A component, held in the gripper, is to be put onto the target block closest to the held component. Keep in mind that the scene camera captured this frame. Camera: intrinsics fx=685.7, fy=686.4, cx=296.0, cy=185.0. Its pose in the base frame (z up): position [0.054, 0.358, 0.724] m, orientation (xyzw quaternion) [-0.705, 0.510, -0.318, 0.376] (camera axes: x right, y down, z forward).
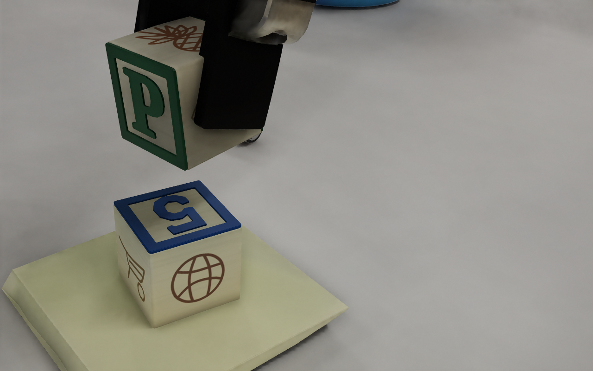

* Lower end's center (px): (192, 135)
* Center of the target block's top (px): (176, 212)
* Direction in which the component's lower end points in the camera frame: [0.02, 0.84, 0.54]
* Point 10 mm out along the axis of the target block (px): (175, 184)
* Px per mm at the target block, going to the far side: 1.8
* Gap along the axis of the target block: 23.1 mm
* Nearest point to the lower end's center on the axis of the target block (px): (174, 145)
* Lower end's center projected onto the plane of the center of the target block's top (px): (193, 201)
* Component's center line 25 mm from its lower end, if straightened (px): (191, 54)

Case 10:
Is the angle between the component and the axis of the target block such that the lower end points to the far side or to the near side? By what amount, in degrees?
Far side, 0.7 degrees

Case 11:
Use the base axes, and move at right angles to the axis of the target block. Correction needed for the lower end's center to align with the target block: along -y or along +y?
+y

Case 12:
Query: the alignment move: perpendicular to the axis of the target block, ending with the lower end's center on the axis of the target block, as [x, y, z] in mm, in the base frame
[-7.6, 2.4, 0.0]

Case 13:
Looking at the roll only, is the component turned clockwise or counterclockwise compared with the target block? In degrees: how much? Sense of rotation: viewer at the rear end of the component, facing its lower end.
Counterclockwise, 14.7 degrees

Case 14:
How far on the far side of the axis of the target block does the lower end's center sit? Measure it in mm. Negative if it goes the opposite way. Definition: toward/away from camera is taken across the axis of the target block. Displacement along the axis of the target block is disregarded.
5.9

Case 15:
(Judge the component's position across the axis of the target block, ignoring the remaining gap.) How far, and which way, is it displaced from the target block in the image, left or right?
5.4 mm right

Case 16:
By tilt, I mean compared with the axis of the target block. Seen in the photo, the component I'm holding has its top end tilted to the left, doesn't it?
Yes
